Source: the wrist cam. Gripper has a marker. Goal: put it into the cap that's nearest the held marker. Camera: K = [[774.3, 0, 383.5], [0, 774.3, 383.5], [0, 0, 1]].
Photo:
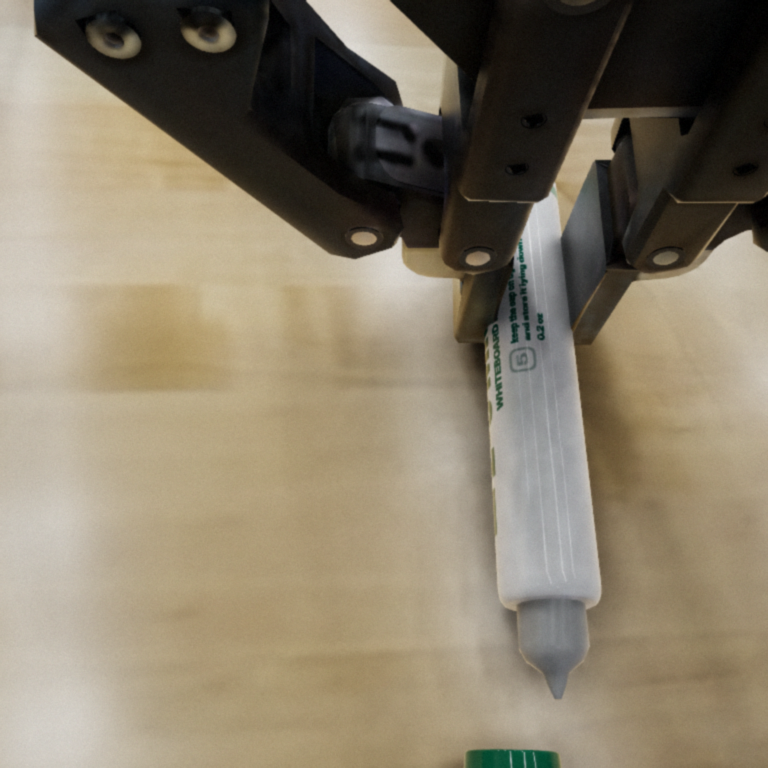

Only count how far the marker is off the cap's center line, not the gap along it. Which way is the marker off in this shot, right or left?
It's off to the right.
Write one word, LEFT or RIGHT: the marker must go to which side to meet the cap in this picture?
LEFT
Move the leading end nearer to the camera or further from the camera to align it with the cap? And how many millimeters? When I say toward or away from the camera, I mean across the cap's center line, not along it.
Unclear from this view: somewhere between 9 mm nearer and 3 mm further. A closer look or another angle would help.
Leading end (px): [558, 699]
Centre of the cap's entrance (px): [511, 751]
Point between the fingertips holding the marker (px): [519, 306]
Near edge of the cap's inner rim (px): [510, 749]
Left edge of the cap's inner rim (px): [468, 751]
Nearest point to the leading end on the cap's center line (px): [509, 699]
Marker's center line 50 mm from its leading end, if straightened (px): [536, 421]
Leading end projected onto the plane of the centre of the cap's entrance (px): [562, 752]
